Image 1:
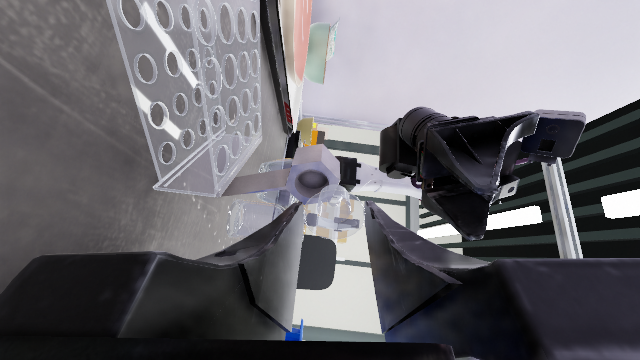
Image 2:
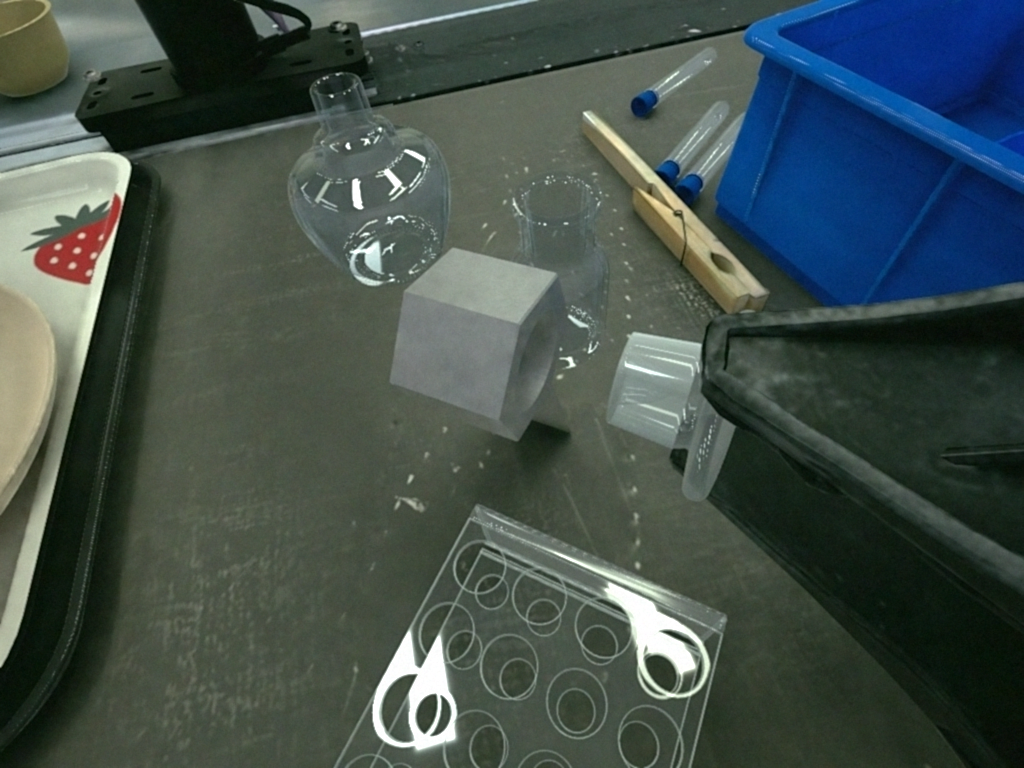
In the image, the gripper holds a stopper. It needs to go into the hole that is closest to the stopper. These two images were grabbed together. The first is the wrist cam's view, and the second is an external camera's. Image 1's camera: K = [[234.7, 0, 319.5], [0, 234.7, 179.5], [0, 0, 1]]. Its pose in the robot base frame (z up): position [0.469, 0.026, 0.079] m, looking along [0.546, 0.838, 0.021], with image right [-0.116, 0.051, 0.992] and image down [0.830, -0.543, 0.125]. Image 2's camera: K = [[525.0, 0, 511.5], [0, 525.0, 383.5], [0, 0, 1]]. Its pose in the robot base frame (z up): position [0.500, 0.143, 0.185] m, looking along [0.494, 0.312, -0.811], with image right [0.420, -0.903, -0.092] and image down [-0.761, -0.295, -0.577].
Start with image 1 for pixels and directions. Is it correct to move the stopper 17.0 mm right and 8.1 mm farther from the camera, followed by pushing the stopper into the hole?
Not yet. That move goes the wrong way. Shift the stopper 17.0 mm left and 8.1 mm farther from the camera. Then guide it straight in.
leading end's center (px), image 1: (333, 196)
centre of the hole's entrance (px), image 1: (311, 184)
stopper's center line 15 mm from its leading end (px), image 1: (334, 210)
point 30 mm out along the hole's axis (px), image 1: (308, 208)
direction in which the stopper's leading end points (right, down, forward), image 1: [0.04, -0.55, 0.83]
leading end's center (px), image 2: (621, 377)
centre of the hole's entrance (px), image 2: (537, 361)
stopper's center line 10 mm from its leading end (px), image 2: (668, 391)
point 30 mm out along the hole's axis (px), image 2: (651, 396)
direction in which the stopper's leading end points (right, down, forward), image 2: [-0.91, -0.28, 0.32]
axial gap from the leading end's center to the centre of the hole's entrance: 24.1 mm
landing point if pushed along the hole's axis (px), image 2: (517, 346)
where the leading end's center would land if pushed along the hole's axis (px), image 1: (333, 177)

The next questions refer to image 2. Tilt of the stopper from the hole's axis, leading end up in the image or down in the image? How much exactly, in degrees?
1 degree down
